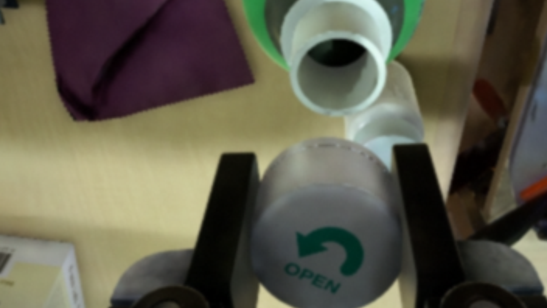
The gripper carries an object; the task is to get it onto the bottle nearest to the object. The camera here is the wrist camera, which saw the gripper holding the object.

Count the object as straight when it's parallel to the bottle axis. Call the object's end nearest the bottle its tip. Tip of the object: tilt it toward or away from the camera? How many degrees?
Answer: Toward, 15°
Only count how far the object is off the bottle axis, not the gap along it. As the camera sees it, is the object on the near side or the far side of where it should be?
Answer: the far side
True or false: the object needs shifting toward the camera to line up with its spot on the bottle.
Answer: True
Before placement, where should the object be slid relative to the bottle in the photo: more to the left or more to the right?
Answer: It should be slid more to the right.
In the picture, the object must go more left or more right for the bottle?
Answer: More right
